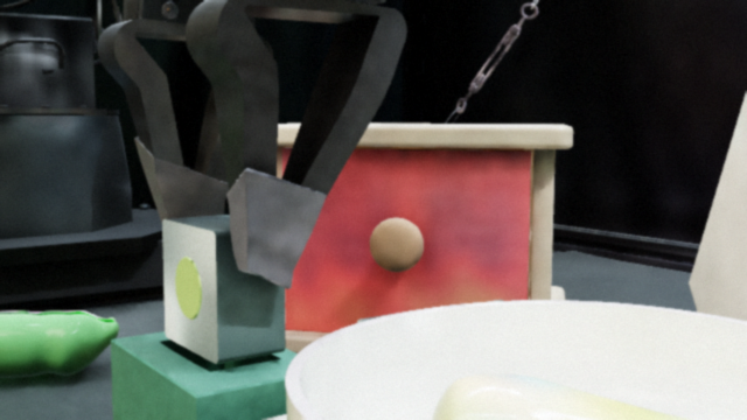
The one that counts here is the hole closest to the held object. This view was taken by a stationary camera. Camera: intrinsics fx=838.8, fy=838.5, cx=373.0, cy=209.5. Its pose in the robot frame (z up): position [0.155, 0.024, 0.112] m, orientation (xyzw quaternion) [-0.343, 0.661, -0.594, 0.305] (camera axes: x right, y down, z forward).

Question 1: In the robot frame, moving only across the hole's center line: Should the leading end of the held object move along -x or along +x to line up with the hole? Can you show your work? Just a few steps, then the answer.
Move right ≈ -1.7 mm, along [-0.42, -0.91, 0.00]
Move to the far side ≈ 4.4 mm, along [0.91, -0.42, 0.00]
x: -1.7 × -0.42 + 4.4 × 0.91 = 4.7 mm
=> +x

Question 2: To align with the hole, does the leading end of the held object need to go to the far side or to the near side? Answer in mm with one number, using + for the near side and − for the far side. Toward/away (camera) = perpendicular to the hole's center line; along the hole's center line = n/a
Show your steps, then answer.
Lower end at (223, 344), hole at (217, 349)
Gap along the axis ≈ 2.7 mm
Pushed straight in, it lands at (223, 353)
Its miss has a component of 4.0 px to the near side
Scale that way ≈ 0.9 px/mm
Offset = 4.0 / 0.9 = 4.4 mm
=> -4.4

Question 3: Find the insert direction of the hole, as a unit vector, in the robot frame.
[0.00, 0.00, -1.00]

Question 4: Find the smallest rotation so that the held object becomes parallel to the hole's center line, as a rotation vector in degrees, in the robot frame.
[0, 0, 0]

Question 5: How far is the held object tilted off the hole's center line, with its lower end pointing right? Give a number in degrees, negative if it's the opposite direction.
0

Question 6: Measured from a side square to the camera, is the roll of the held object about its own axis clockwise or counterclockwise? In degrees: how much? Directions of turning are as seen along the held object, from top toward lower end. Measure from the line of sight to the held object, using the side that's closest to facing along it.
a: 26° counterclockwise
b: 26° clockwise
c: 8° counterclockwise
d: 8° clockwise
a

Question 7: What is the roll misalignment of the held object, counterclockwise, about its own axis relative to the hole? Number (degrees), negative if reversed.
1

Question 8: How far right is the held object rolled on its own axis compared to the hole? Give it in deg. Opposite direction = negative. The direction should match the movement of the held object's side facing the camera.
1

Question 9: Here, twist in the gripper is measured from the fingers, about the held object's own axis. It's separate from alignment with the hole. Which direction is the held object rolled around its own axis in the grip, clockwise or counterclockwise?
Counterclockwise

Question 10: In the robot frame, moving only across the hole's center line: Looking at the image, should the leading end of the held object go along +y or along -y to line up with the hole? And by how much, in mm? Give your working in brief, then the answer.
Move right ≈ -1.7 mm, along [-0.42, -0.91, 0.00]
Move to the far side ≈ 4.4 mm, along [0.91, -0.42, 0.00]
y: -1.7 × -0.91 + 4.4 × -0.42 = -0.3 mm
=> -y, 0.3 mm

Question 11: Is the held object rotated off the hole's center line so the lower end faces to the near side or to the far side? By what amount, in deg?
0°

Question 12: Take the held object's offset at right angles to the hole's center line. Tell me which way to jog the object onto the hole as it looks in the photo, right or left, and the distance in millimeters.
Left, 1.7 millimeters
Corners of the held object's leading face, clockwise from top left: (165, 337), (227, 327), (285, 353), (217, 365)
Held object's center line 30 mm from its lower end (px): (221, 246)
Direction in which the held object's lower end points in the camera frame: [0.00, 0.99, 0.11]
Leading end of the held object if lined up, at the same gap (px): (217, 341)
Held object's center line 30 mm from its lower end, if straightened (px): (221, 246)
